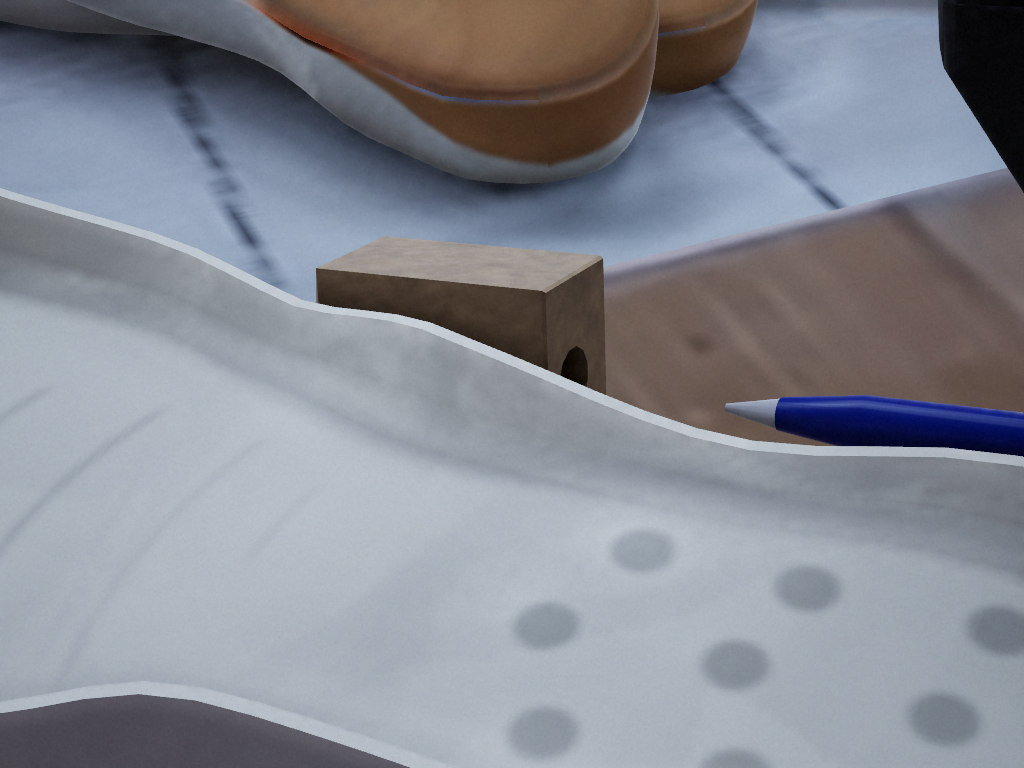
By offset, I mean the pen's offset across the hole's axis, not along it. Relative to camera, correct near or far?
Near
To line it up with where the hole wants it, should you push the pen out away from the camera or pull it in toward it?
Pull in
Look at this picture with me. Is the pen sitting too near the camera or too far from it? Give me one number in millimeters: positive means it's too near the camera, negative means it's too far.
-2.8 mm
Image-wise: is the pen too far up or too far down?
Too far down
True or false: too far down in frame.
True
